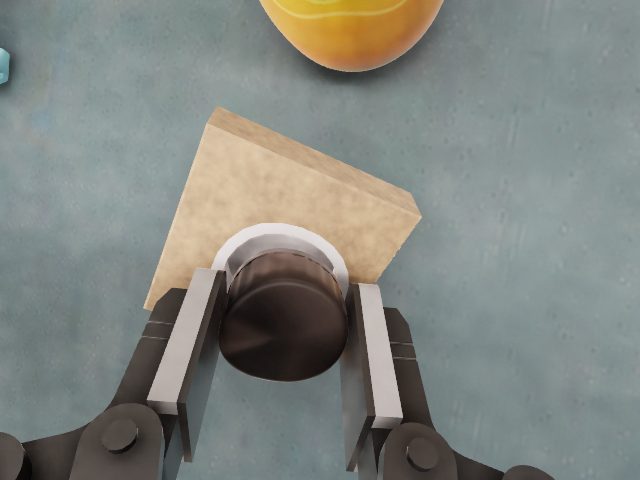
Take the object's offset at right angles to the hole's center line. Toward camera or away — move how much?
1 mm toward the camera.
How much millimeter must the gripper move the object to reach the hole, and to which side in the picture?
2 mm to the left
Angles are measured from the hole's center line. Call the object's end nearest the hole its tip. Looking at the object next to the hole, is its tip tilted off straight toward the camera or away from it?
Its tip is tilted off away from the camera.
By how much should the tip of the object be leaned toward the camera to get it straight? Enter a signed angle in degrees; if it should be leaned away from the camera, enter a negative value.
11°
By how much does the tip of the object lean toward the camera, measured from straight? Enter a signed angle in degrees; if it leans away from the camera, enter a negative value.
-11°
